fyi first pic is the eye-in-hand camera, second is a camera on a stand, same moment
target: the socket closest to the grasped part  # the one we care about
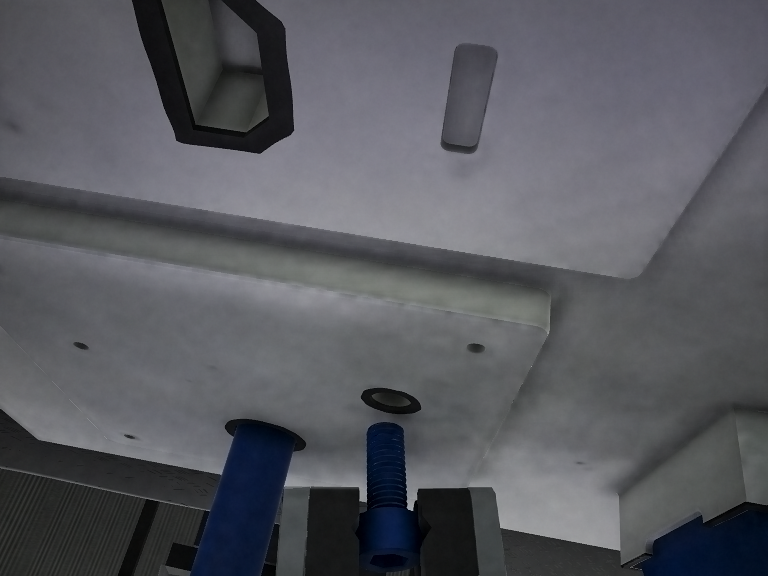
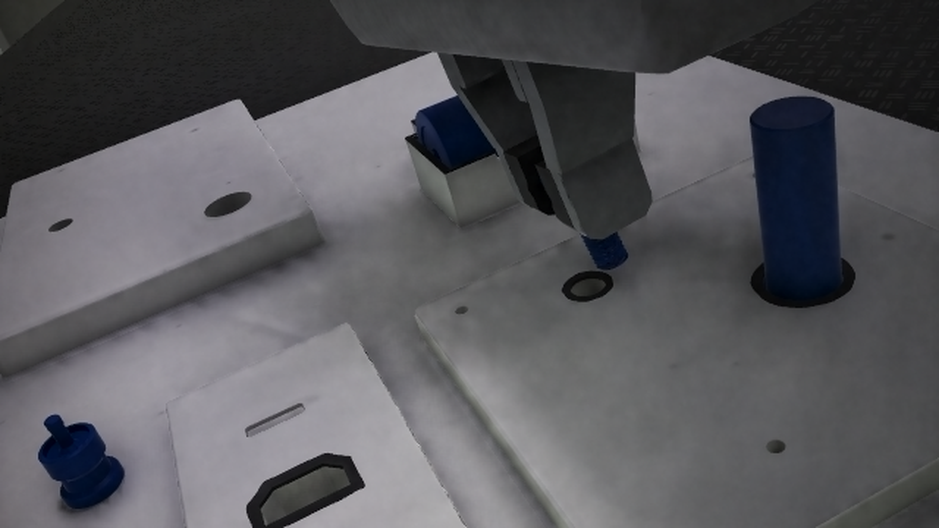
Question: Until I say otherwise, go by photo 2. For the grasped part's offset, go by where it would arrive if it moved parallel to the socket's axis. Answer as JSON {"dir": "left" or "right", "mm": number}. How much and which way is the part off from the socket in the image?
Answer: {"dir": "right", "mm": 7}

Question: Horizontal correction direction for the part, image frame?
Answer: left

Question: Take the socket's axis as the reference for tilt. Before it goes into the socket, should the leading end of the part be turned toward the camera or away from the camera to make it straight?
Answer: away

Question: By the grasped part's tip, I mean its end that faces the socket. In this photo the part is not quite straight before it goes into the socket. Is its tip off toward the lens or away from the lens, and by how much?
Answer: Toward the lens, 6°

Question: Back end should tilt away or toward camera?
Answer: toward

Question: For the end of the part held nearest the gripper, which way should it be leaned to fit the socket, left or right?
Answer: right

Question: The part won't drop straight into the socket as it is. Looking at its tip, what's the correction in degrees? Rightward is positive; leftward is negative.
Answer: -14°

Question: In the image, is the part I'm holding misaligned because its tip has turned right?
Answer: Yes

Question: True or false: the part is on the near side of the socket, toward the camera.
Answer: False

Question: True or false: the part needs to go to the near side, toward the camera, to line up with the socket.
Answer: True

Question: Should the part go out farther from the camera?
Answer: No
